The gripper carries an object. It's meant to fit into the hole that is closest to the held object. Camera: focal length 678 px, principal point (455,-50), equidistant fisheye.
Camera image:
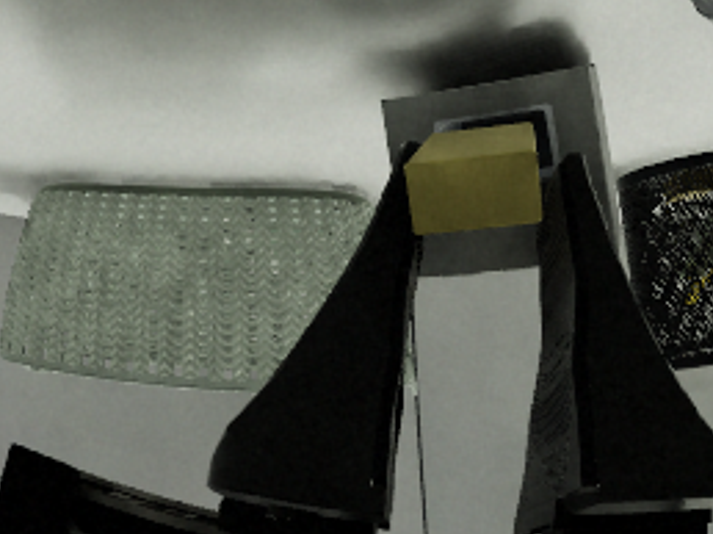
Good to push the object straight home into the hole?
Not yet. Swing the object's tail end 9° left and 5° up in the image, pivoting on its leading end. Turn it 3° counterclockwise, as seen from its tail end. Then push it straight in.
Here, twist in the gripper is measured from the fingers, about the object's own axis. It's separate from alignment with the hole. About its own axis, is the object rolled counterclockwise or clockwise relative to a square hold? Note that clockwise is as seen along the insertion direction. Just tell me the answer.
counterclockwise
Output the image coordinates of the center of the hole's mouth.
(496,150)
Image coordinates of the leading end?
(484,156)
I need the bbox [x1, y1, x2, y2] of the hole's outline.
[439, 108, 555, 190]
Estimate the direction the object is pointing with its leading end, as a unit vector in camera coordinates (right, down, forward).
[0.09, 0.11, 0.99]
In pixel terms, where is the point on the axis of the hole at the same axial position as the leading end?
(487,155)
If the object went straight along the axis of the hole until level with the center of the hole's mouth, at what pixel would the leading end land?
(493,151)
